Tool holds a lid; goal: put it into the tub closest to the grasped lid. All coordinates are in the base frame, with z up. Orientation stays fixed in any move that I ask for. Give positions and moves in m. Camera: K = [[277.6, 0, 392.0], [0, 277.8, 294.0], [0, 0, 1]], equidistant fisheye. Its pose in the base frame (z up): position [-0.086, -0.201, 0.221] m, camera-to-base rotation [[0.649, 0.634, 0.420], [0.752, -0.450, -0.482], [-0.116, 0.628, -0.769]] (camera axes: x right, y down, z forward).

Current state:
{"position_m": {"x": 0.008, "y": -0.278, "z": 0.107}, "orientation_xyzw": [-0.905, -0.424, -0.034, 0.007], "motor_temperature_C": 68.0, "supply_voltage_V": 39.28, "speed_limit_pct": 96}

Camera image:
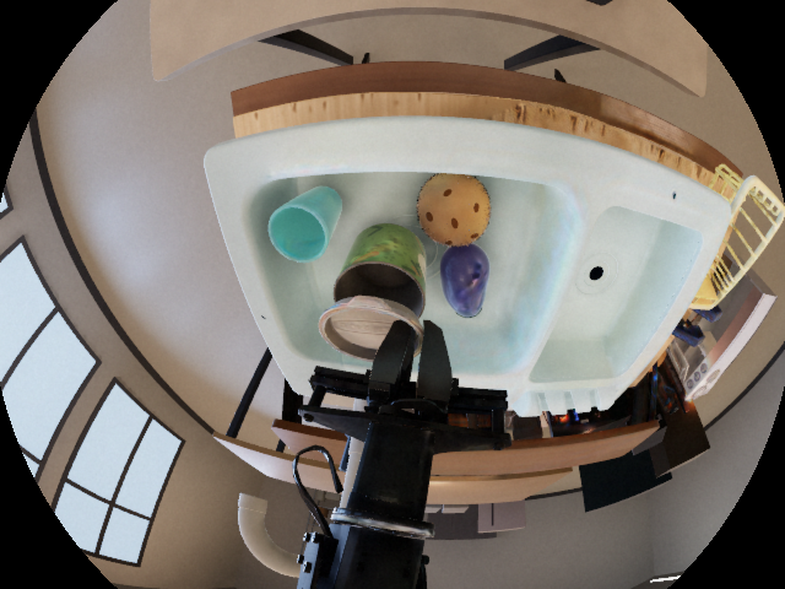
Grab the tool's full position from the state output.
{"x": 0.008, "y": -0.278, "z": 0.107}
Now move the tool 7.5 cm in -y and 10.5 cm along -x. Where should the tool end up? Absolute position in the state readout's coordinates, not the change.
{"x": -0.097, "y": -0.353, "z": 0.107}
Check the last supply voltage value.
39.28 V
